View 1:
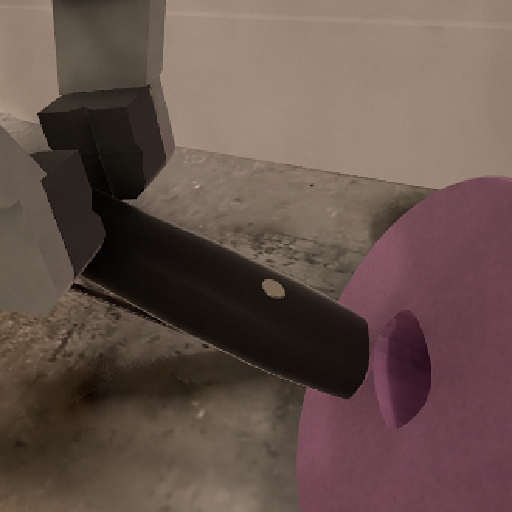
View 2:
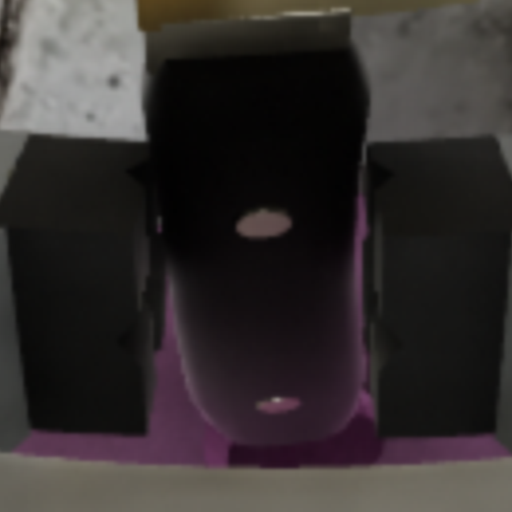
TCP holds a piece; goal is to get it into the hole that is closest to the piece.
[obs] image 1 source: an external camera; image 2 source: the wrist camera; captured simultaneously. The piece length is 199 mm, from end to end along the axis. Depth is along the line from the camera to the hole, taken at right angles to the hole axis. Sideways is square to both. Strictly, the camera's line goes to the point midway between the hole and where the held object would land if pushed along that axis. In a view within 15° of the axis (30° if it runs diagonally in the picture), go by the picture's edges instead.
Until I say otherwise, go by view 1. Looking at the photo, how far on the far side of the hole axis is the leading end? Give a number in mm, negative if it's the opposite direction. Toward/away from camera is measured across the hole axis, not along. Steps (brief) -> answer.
View 1: leading end at [363, 364], hole at [399, 365]
View 2: leading end at [277, 411], hole at [292, 438]
Let g be the gap along the axis, d the offset away from view 1's camera, and s the offset downward in view 1
s ≈ 2.2 mm
In view 1 it looks 5.1 mm out along the axis: 0.86 g + 0.5 d - 0.01 s = 5.1
In view 2 it looks 0.3 mm across the axis (right is positive): 0.96 d - 0.27 s = 0.3
Solving: g = 5.4 mm, d = 0.9 mm
So: 0.9

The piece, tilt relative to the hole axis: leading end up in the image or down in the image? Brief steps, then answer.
Leading end at [363, 364]
30 mm back along its center line: [203, 283]
If it were straight, that would be at [202, 291]
The difference has a component of 7.2 px up in the image
At about 6.07 px/mm, that's 7.2 / 6.07 = 1.2 mm
Its tail end leans asin(1.2 / 30) = 2° that way, so its leading end points down in the image
So: Down

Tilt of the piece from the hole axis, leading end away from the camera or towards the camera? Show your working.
If it were straight, the piece would be seen about 63° from end-on
It's seen about 71° from end-on
Its tail end leans 71 - 63 = 8° away from the camera, so its leading end points towards the camera
So: Towards
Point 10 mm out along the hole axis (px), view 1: [346, 341]
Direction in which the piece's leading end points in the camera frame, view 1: [0.90, 0.44, -0.06]
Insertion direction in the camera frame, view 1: [0.90, 0.42, 0.09]
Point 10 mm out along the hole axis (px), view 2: [280, 419]
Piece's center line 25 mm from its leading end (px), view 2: [274, 333]
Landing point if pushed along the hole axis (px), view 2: [284, 421]
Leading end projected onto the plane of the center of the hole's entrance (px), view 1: [392, 376]
